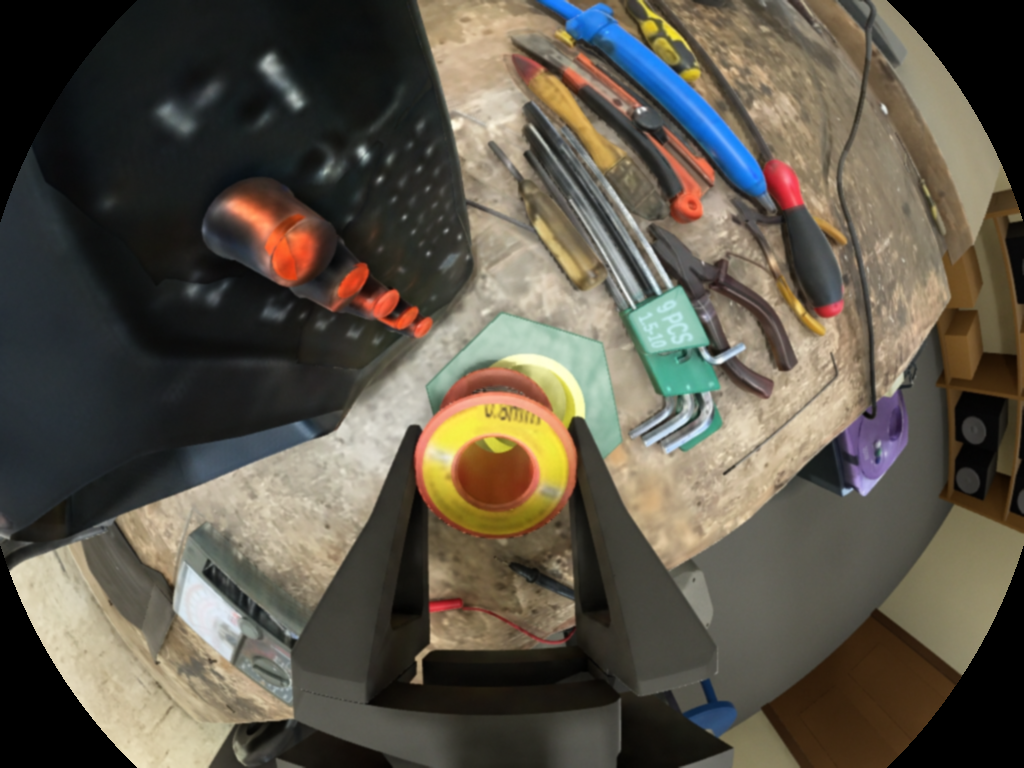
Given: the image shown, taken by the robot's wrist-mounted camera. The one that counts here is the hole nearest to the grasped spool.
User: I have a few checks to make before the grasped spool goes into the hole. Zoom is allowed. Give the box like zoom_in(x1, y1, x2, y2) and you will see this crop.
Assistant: zoom_in(340, 230, 640, 530)
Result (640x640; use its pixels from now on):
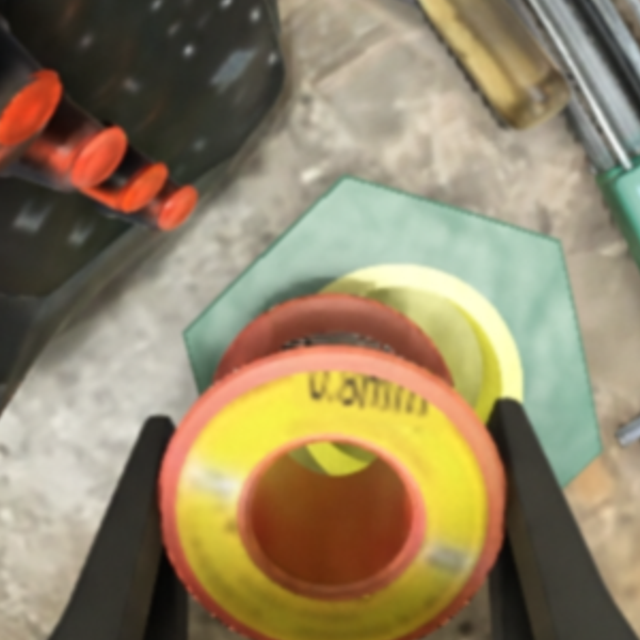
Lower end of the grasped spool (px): (334, 418)
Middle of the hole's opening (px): (398, 395)
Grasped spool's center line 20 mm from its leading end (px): (331, 456)
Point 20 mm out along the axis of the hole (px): (405, 414)
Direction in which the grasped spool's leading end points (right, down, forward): [-0.02, -0.20, 0.98]

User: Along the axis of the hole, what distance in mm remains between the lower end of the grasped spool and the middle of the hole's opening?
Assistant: Hard to tell from nearly end-on: roughly 24 to 42 mm. A side view would help.
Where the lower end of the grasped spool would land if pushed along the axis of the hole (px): (336, 389)

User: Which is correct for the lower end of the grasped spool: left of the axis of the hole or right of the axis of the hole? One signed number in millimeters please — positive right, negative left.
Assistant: -14

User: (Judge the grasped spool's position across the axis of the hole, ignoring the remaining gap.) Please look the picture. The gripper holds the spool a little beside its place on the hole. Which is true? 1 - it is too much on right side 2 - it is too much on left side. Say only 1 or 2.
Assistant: 2

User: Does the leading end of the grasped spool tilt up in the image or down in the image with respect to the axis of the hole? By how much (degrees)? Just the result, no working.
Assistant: 5.6 degrees up

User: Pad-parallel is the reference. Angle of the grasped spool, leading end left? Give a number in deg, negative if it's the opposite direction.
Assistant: -0.8

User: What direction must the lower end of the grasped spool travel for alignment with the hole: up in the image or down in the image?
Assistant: Down
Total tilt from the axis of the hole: 5.6 degrees
